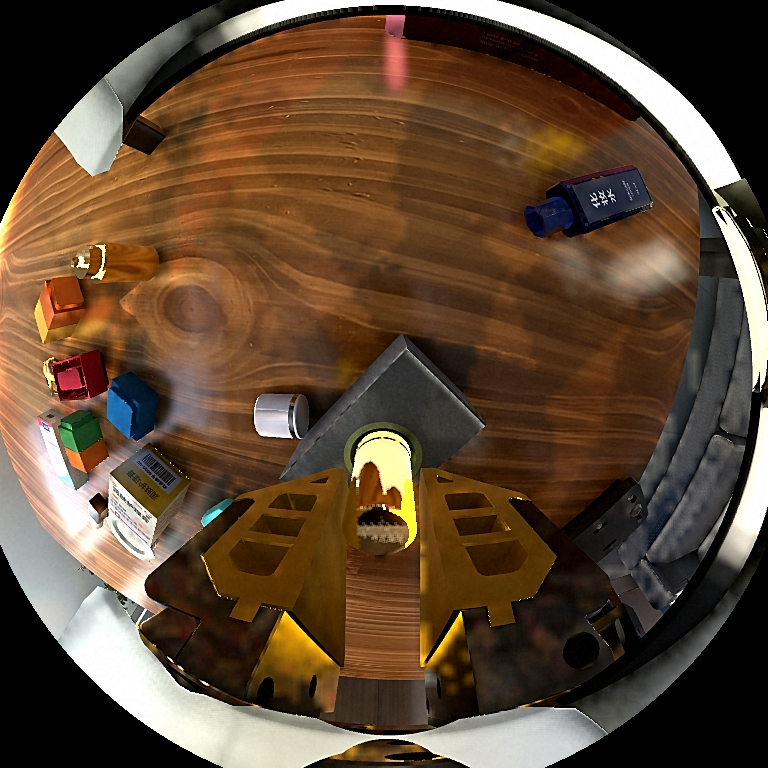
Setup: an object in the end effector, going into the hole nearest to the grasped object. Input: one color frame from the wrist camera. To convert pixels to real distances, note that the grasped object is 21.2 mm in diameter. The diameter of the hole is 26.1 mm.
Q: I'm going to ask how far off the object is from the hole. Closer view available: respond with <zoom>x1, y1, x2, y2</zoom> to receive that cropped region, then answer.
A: <zoom>300, 380, 500, 580</zoom>
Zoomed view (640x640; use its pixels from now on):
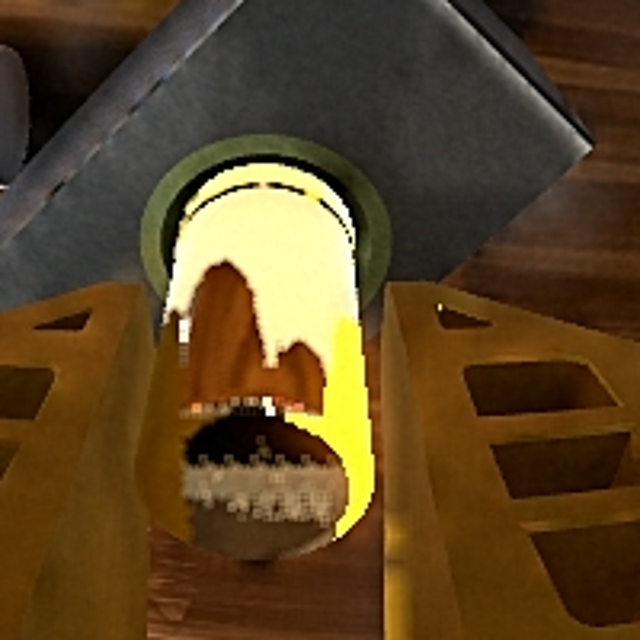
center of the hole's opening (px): (265, 248)
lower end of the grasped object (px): (266, 240)
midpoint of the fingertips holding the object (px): (266, 312)
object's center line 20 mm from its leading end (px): (261, 342)
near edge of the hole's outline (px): (268, 154)
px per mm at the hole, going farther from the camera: 6.8
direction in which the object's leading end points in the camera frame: [0.02, -0.31, 0.95]
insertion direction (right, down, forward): [0.01, -0.30, 0.96]
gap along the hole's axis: 1 mm
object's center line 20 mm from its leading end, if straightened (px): (262, 340)
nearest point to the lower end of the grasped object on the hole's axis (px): (265, 254)
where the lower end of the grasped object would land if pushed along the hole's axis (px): (266, 234)
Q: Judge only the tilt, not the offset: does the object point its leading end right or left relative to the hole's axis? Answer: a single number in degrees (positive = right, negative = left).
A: 0.3
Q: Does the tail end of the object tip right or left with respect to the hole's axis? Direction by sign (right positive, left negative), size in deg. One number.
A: -0.3
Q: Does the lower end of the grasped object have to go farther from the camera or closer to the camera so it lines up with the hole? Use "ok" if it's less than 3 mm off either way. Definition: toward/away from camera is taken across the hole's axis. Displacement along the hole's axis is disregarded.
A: ok
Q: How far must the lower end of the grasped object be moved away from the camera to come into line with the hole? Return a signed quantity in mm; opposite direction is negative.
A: 2
